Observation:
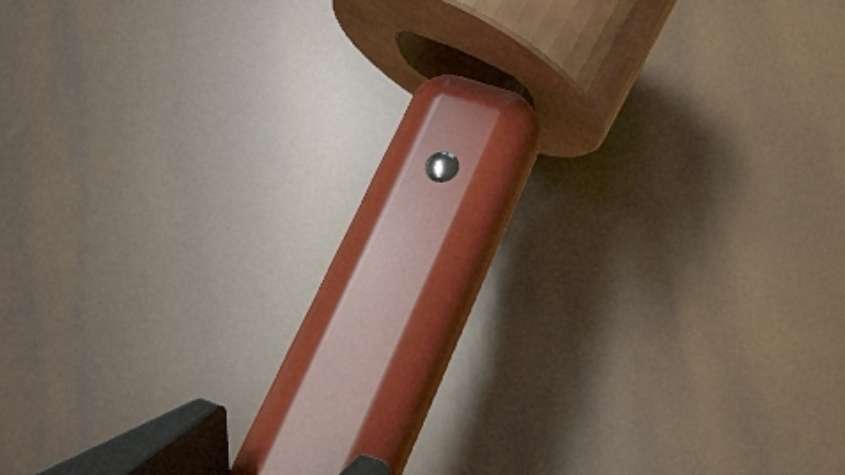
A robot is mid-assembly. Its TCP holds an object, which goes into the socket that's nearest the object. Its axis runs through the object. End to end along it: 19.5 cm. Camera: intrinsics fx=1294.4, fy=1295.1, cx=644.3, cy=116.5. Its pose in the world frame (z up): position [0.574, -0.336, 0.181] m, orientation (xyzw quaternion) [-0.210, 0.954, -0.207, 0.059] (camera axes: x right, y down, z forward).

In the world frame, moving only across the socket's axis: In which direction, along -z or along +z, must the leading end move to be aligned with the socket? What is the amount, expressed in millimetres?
0.3 mm -z
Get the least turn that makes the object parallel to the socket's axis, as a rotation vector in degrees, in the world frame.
[-4, 0, -7]
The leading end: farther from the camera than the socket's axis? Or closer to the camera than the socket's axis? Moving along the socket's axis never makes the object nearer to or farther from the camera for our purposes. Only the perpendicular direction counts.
closer
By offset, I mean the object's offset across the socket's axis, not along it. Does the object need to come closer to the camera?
No.
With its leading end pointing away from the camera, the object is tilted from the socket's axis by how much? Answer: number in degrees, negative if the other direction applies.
6
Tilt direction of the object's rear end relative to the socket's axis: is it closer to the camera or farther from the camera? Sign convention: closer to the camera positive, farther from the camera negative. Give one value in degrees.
6
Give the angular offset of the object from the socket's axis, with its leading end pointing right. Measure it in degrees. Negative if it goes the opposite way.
-5
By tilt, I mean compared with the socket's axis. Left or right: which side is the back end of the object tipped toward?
Right
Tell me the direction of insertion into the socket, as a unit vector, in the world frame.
[0.00, -1.00, 0.00]
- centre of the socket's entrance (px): [465, 75]
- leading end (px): [489, 94]
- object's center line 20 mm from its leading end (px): [428, 229]
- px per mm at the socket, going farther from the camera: 2.6
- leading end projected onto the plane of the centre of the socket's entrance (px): [494, 86]
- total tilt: 8°
